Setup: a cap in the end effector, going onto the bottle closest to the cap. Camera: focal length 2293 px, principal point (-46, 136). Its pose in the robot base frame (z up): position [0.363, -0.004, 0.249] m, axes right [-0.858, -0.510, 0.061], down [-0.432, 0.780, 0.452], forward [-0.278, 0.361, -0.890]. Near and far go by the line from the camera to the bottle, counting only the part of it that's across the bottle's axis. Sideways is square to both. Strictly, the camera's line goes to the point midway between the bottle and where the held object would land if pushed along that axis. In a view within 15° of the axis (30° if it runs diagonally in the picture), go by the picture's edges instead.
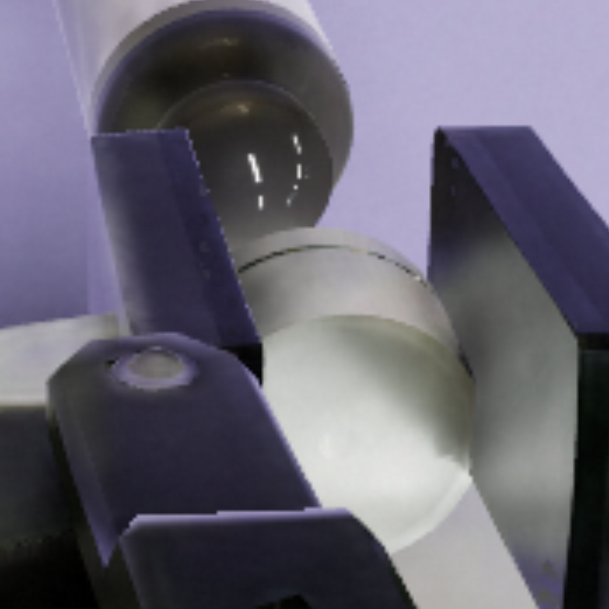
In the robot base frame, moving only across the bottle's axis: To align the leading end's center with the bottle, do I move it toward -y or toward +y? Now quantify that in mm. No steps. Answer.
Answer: 1 mm +y
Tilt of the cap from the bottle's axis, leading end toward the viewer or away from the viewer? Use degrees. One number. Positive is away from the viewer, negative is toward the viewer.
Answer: +4
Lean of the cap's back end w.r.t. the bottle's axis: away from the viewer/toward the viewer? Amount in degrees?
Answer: 4 degrees toward
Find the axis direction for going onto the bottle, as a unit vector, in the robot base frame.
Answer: [0.00, 0.00, -1.00]
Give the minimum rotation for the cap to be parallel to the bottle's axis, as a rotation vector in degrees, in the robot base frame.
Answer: [-3, -3, 0]
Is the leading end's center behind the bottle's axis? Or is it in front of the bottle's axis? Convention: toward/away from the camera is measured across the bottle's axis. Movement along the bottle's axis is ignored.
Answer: in front
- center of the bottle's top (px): (243, 185)
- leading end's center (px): (304, 353)
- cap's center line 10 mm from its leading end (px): (330, 420)
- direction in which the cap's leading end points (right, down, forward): [-0.04, -0.40, 0.92]
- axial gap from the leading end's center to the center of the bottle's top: 30 mm
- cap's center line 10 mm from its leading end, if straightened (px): (332, 427)
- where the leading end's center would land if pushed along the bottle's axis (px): (237, 169)
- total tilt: 4 degrees
